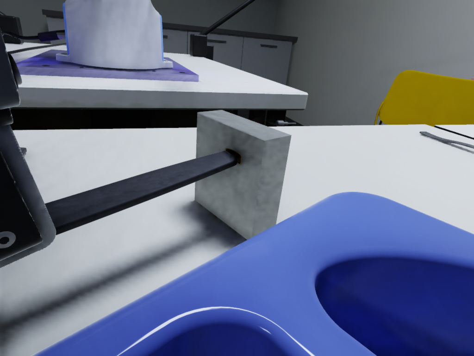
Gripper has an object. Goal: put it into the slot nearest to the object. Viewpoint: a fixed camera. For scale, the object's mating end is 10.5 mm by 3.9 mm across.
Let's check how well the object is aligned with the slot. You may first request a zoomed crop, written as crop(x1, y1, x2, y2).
crop(160, 120, 260, 220)
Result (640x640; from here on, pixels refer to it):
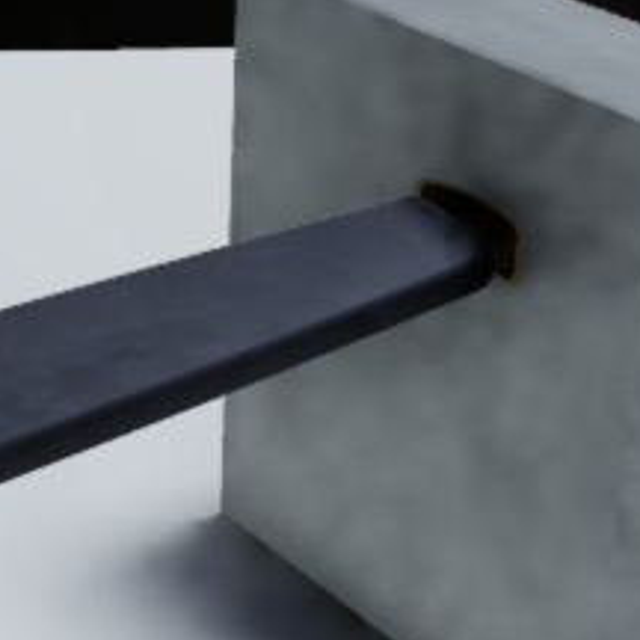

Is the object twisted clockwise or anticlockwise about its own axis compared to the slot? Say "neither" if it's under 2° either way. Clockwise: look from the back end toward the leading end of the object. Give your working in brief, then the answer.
Across its leading end, its midline runs from (456, 255) to (466, 215)
Matched to the slot, that would run from (460, 257) to (462, 213)
So it's rolled about 13° clockwise
So: clockwise

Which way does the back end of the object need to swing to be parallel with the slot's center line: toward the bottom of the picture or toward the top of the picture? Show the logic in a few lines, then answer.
Leading end at (461, 235)
30 mm back along its center line: (134, 343)
If it were straight, that would be at (121, 313)
The difference has a component of 32.0 px toward the bottom of the picture
At about 14.9 px/mm, that's 32.0 / 14.9 = 2.1 mm
Its back end leans asin(2.1 / 30) = 4° that way, so its leading end points toward the top of the picture
So: up

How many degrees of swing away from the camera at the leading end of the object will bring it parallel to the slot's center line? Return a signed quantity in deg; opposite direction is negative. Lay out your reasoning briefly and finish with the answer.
If it were straight, the object would be seen about 52° from end-on
It's seen about 50° from end-on
Its back end leans 52 - 50 = 2° nearer to the camera, so its leading end points further from the camera
So: -2

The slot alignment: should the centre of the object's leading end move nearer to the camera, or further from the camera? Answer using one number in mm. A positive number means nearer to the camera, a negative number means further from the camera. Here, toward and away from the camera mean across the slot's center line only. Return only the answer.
-0.2

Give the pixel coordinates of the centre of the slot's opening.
(466, 226)

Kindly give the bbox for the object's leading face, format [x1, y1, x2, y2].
[418, 191, 504, 283]

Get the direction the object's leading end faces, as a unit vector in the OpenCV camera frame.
[0.72, -0.29, 0.63]

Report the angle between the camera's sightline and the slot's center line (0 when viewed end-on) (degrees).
51

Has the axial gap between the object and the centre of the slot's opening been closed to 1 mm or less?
yes

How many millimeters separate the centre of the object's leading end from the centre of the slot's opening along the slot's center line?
0.9 mm

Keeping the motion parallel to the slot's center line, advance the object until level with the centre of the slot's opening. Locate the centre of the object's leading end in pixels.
(469, 233)
